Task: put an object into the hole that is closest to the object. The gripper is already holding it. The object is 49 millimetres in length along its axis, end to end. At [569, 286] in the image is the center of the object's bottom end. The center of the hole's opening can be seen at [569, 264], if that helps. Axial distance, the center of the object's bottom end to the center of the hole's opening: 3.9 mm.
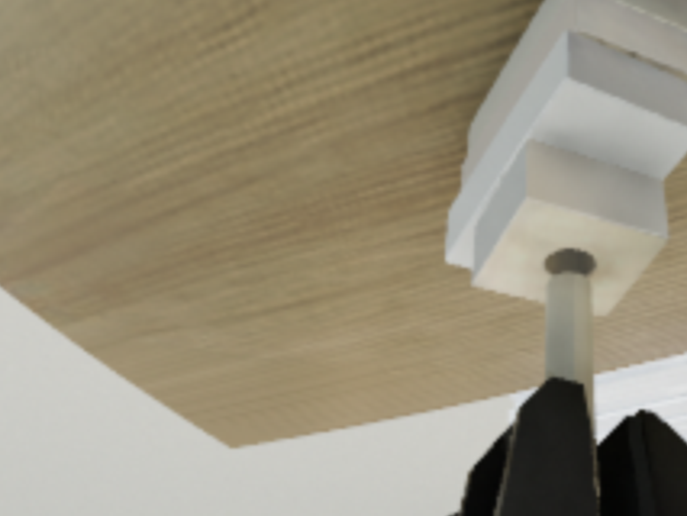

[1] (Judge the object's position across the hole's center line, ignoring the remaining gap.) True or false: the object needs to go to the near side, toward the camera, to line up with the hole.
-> True

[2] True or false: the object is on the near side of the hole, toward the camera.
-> False
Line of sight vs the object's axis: 51 degrees
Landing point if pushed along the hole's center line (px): [568, 270]
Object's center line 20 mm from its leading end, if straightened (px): [572, 378]

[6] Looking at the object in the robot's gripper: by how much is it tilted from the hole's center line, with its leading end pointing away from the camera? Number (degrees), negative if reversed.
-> 4
